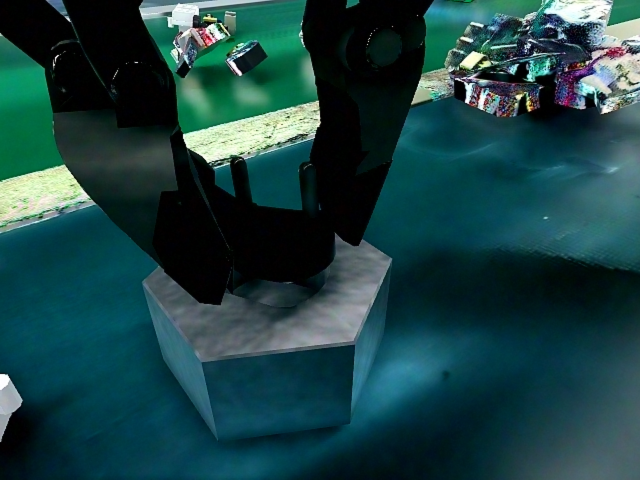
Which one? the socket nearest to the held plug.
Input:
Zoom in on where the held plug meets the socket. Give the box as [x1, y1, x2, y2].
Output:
[150, 100, 410, 360]
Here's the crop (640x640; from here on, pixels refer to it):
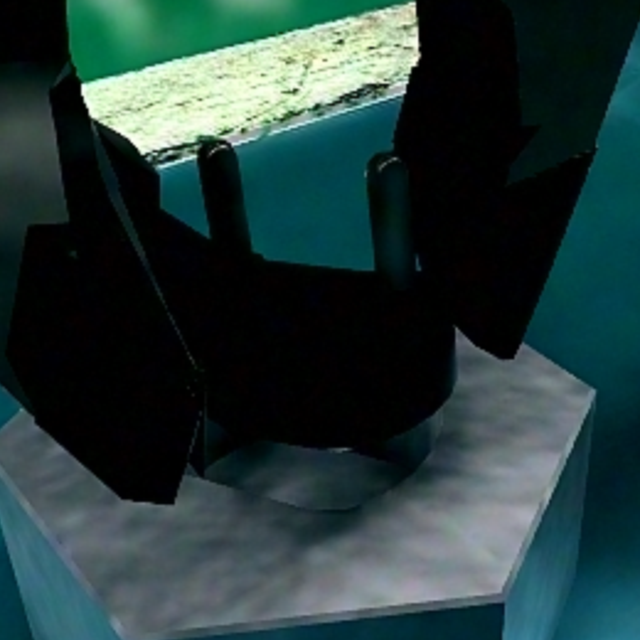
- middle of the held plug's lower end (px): [328, 385]
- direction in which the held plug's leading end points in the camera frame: [0.07, 0.86, 0.50]
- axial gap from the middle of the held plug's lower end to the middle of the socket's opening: 6.3 mm

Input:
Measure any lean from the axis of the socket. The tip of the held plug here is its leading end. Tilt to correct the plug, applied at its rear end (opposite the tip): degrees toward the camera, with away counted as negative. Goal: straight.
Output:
6°

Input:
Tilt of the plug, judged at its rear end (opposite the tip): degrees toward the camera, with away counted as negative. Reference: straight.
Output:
-6°
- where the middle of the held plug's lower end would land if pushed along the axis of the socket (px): [330, 429]
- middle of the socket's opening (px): [297, 414]

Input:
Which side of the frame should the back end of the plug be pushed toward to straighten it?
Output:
Right

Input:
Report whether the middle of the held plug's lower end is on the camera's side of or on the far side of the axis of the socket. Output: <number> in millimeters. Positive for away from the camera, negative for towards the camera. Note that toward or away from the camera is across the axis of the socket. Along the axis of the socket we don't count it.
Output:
-3.0
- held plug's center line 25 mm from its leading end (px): [300, 174]
